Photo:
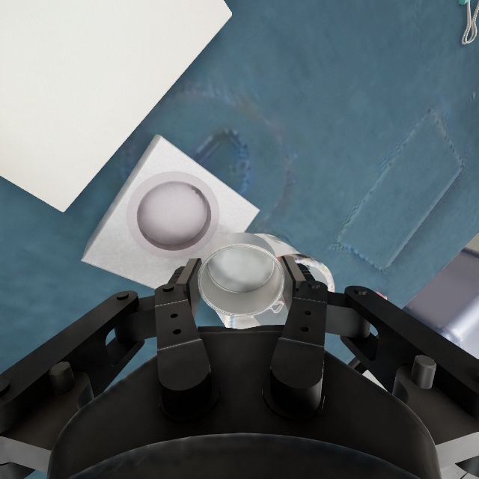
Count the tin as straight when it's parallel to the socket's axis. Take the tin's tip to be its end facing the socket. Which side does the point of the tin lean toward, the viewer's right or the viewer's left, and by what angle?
The viewer's right, 21°
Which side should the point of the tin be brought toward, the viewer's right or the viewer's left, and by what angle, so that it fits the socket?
The viewer's left, 21°
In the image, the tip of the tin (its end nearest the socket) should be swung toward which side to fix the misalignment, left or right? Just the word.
left
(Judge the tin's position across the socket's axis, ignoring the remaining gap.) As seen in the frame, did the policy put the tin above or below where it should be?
Below
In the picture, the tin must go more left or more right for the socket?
More left
